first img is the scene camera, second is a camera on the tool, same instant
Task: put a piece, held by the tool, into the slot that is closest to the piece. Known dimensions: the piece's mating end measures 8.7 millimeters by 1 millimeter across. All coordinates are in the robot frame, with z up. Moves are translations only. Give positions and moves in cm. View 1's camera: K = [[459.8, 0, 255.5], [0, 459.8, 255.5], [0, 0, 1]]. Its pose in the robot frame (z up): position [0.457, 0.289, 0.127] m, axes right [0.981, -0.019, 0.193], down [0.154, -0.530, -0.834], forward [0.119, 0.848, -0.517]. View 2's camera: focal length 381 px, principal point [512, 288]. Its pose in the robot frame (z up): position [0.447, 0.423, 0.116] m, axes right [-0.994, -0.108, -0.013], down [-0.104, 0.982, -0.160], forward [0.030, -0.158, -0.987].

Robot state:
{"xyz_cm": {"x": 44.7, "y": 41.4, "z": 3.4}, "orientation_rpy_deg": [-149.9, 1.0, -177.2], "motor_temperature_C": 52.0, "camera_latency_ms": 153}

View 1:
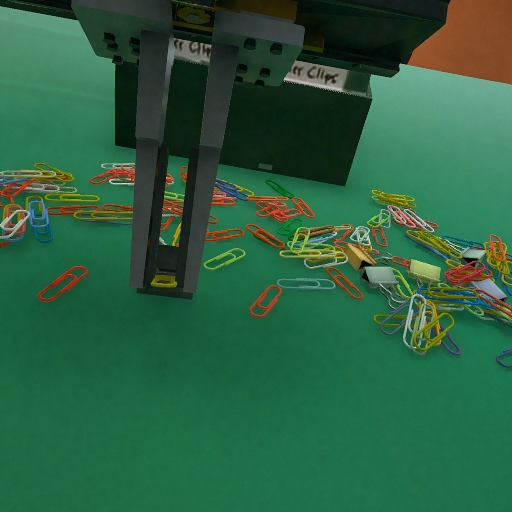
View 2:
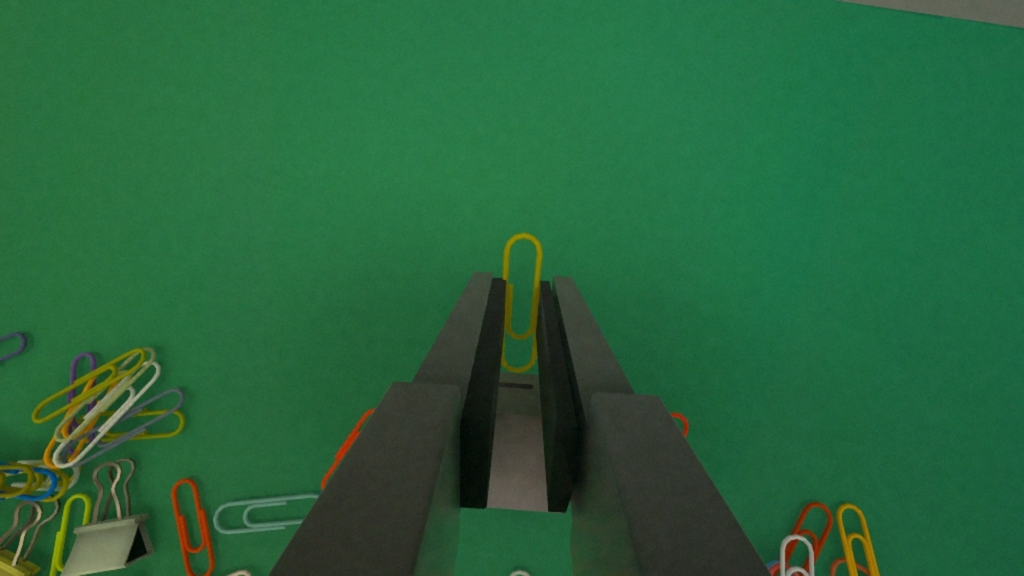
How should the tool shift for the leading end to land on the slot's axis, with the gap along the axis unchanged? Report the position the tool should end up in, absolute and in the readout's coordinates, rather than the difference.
{"x": 44.7, "y": 41.5, "z": 3.6}
